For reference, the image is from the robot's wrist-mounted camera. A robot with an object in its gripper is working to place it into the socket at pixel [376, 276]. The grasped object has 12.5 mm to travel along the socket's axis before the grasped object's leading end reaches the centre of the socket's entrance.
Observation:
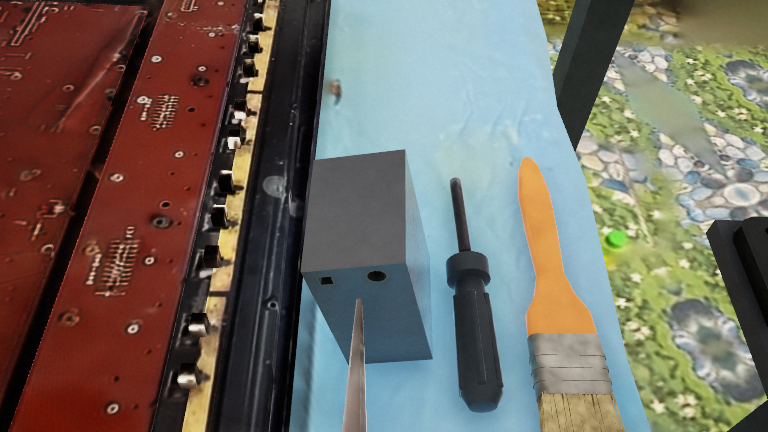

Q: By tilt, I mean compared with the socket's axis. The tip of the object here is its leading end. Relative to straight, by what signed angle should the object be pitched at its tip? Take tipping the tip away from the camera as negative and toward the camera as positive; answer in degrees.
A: +12°
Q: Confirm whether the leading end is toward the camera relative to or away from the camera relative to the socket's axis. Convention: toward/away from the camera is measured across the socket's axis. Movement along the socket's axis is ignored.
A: toward
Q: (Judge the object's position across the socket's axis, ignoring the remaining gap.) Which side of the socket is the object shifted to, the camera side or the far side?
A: The camera side, 3.6 mm.
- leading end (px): (359, 300)
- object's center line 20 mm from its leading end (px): (357, 346)
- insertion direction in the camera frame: [0.02, -0.78, 0.62]
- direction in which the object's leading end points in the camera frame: [0.00, -0.63, 0.77]
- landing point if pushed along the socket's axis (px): (360, 270)
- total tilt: 12°
